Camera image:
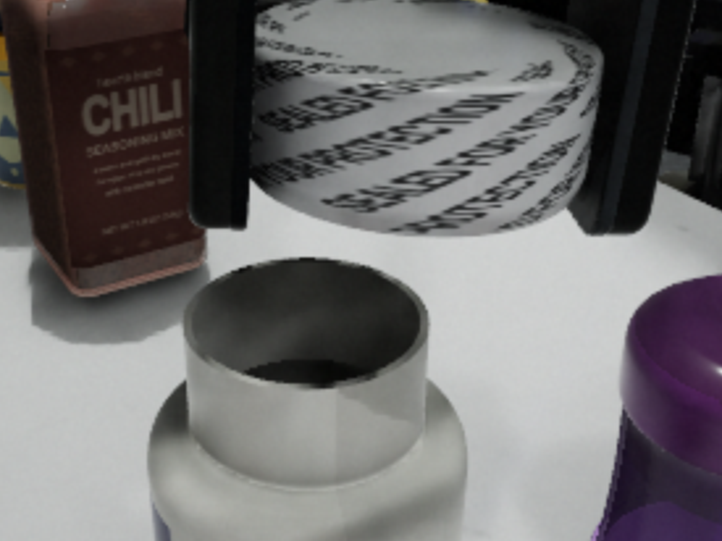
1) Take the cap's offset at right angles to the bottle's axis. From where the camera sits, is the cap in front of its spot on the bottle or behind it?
in front
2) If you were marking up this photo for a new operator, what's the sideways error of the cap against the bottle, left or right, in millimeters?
Right, 12.6 mm
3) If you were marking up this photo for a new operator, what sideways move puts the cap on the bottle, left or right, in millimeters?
Left, 12.6 mm
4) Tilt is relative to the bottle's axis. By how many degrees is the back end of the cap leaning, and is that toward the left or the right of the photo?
3.2°, toward the right.
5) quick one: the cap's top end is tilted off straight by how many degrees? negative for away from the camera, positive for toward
-3.4°
